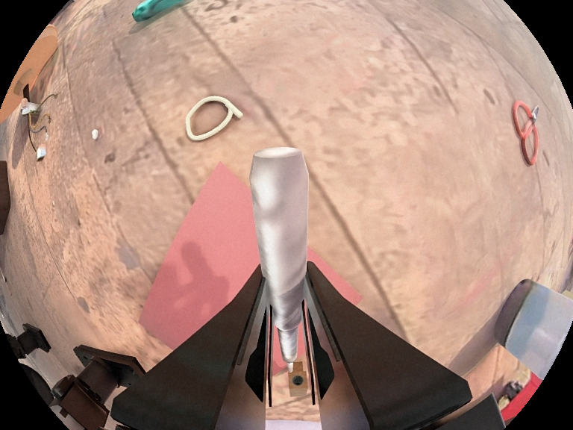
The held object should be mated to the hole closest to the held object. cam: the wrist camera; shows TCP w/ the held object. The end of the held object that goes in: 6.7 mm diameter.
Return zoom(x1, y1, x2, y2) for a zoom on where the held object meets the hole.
zoom(250, 310, 350, 410)
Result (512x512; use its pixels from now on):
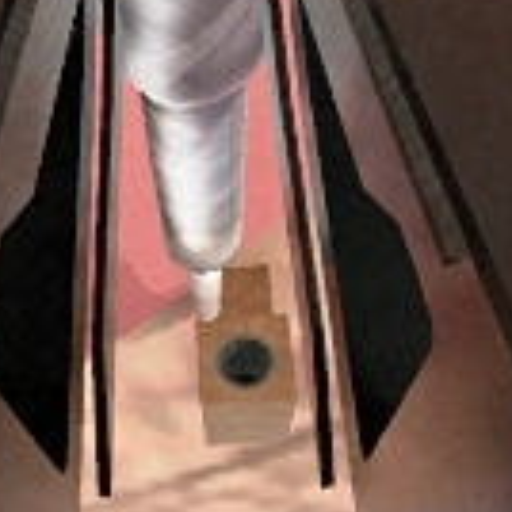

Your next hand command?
Move the held object 6.3 mm to the right and 7.2 mm nearer to the camera. Then slide it straight in.

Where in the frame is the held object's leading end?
(207, 309)

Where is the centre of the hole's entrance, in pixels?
(245, 361)

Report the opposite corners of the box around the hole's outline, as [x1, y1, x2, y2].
[218, 338, 271, 384]

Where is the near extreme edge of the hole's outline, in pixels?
(245, 384)

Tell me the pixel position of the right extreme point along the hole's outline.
(271, 360)

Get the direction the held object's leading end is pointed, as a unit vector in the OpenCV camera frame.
[0.03, 0.86, 0.50]

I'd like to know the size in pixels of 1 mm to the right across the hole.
5.8

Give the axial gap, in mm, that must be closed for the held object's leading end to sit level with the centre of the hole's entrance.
Unclear when looking along the axis: roughly 2 to 24 mm. A look from the side would settle it.

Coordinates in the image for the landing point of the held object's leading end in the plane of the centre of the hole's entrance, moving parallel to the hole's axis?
(208, 326)
